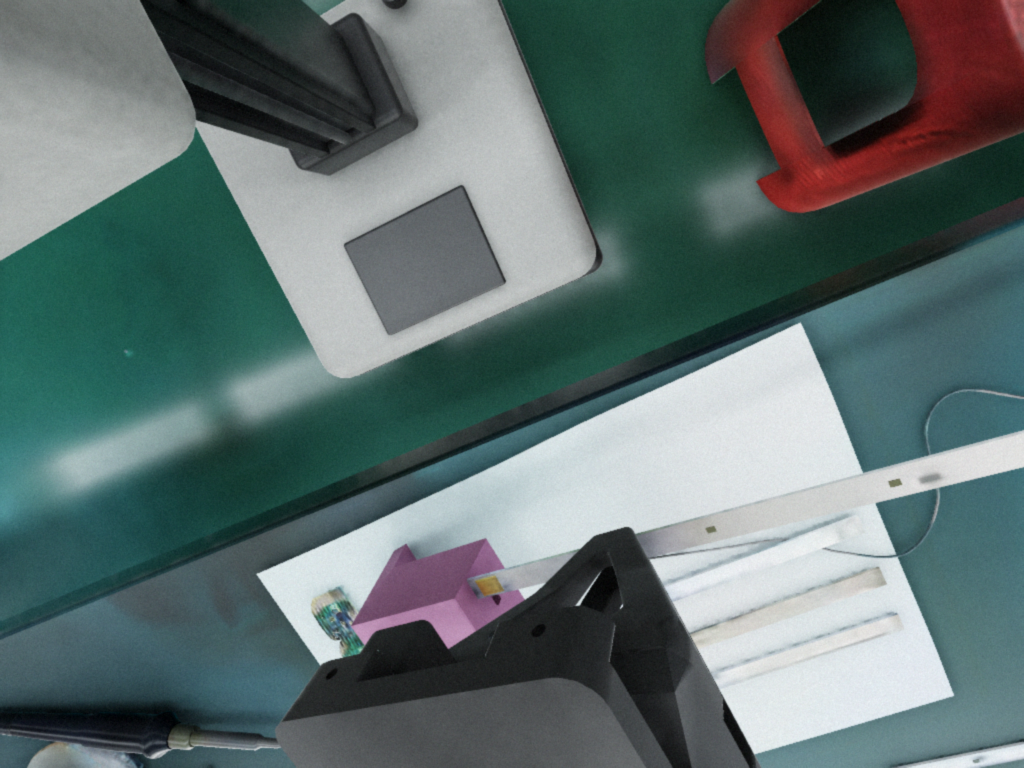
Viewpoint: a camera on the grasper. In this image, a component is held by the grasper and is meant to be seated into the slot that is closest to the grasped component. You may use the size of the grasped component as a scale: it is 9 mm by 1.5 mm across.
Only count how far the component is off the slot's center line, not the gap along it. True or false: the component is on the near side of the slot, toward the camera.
True
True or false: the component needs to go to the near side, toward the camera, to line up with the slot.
False
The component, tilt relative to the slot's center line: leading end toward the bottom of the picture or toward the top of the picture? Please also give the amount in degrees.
0.7° up
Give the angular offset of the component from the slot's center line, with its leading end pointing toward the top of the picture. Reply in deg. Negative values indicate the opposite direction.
0.7
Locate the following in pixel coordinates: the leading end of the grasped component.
(473, 588)
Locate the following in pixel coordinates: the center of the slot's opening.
(492, 591)
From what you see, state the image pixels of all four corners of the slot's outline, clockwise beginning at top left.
(486, 575), (501, 598), (497, 606), (482, 583)
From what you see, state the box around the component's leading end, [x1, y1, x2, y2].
[466, 578, 479, 599]
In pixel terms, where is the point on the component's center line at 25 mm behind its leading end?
(527, 574)
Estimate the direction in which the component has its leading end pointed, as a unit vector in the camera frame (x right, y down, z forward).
[-0.82, 0.37, 0.44]
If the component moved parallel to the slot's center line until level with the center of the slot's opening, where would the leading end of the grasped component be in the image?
(472, 589)
